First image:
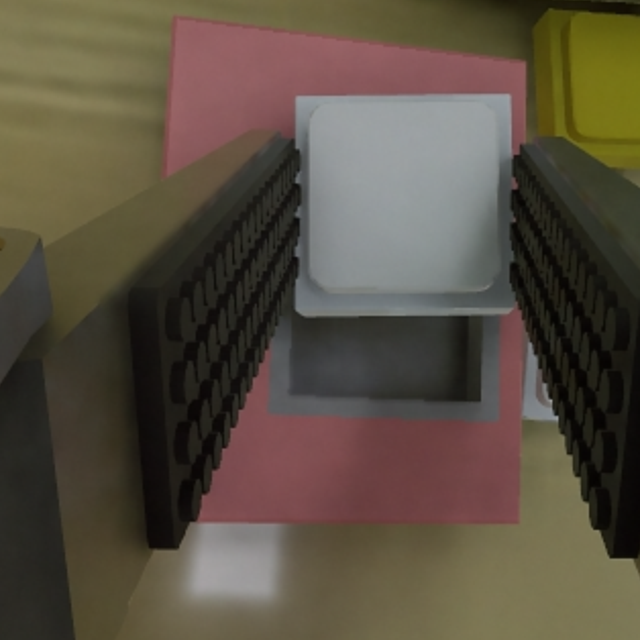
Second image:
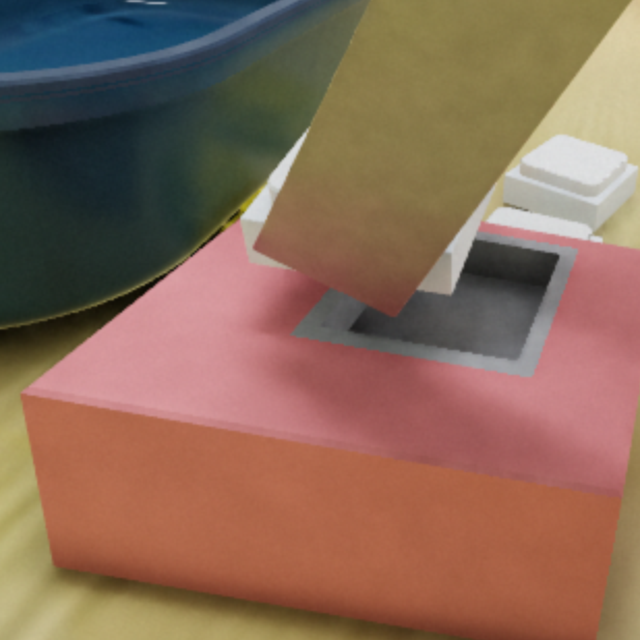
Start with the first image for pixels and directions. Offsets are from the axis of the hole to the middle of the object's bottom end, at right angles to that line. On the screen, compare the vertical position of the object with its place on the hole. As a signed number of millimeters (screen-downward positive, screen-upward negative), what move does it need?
+11.7 mm

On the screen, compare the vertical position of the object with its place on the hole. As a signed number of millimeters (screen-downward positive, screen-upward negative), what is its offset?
-11.7 mm

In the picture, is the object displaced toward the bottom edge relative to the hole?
No

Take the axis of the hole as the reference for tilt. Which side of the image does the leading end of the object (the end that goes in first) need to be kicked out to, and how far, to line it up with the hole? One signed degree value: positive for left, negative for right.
13°

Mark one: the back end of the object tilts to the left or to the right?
left

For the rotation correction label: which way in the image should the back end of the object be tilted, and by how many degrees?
Right, 13°

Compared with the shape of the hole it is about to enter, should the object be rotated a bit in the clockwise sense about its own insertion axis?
Yes

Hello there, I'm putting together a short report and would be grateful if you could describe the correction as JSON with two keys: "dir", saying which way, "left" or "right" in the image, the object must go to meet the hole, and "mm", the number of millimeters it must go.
{"dir": "right", "mm": 0.7}

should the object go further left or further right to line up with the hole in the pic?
further right

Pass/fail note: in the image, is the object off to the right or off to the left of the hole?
Off to the left
